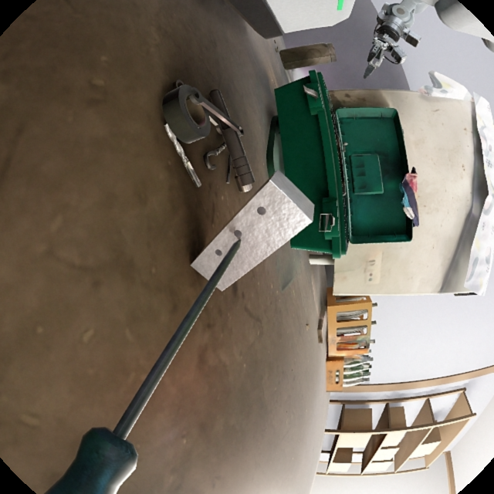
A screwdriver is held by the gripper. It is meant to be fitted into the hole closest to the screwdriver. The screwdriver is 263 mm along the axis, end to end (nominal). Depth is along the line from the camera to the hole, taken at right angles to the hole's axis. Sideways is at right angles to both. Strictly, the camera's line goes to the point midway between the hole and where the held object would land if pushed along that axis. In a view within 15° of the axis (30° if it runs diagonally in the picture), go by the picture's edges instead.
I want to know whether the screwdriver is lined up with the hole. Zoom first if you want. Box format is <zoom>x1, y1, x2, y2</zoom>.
<zoom>200, 210, 300, 310</zoom>
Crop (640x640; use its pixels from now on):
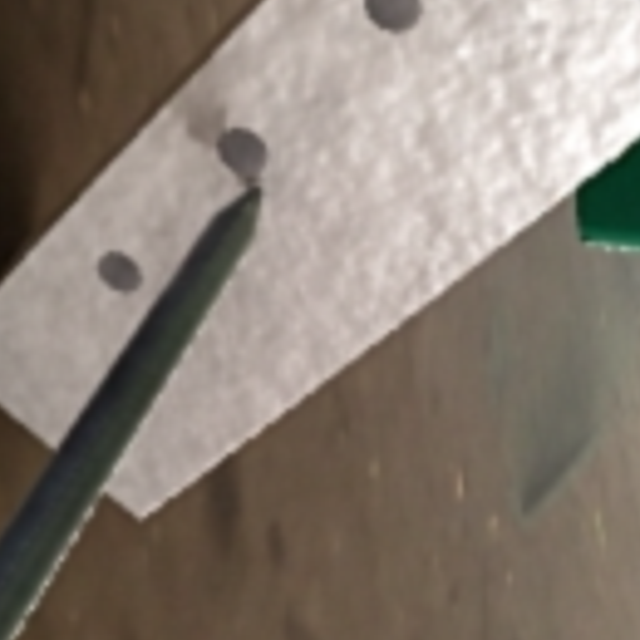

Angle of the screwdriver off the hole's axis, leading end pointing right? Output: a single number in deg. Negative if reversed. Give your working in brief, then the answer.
Leading end at (256, 192)
50 mm back along its center line: (82, 465)
If it were straight, that would be at (86, 468)
The difference has a component of 5.2 px left
At about 10.56 px/mm, that's 5.2 / 10.56 = 0.5 mm
Its back end leans asin(0.5 / 50) = 1° that way, so its leading end points right
=> +1

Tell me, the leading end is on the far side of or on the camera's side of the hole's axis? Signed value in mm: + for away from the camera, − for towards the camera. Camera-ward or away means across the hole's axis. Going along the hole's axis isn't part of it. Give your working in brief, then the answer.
Leading end at (256, 192), hole at (242, 151)
Gap along the axis ≈ 0.3 mm
Pushed straight in, it lands at (256, 191)
Its miss has a component of 26.0 px away from the camera
Scale that way ≈ 6.64 px/mm
Offset = 26.0 / 6.64 = 3.9 mm
=> +3.9

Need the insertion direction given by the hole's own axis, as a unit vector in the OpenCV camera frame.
[0.30, -0.54, 0.78]

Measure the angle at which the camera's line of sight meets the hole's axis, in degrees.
37°

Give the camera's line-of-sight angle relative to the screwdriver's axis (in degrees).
38°

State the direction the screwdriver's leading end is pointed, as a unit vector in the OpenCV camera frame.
[0.31, -0.54, 0.79]

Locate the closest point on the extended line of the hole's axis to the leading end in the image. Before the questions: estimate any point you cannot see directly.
(241, 152)
